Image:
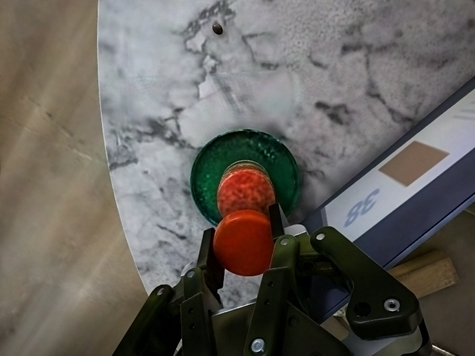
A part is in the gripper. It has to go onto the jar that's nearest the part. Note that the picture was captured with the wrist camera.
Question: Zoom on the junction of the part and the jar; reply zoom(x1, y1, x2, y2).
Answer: zoom(130, 140, 310, 320)
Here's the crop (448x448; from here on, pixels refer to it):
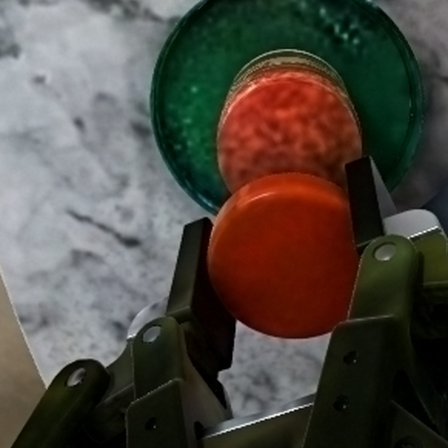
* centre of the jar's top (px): x=289, y=154
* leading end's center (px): x=292, y=247
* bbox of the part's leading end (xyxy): [210, 172, 374, 318]
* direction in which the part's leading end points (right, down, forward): [0.07, -0.33, 0.94]
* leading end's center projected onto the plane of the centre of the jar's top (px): x=293, y=227
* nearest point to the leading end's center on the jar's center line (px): x=288, y=170
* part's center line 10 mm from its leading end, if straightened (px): x=291, y=264
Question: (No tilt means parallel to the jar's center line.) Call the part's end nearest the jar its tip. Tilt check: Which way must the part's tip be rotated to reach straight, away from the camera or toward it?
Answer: The tip must be rotated 6.5° away from the camera.
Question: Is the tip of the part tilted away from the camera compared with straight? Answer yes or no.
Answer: no
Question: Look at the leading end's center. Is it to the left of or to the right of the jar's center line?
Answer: right
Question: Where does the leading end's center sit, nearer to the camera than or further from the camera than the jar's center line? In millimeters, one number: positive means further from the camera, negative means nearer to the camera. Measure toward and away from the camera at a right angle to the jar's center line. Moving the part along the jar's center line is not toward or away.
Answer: +21
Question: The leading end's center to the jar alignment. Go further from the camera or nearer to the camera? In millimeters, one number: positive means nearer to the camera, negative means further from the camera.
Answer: +21
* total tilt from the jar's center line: 6.6 degrees
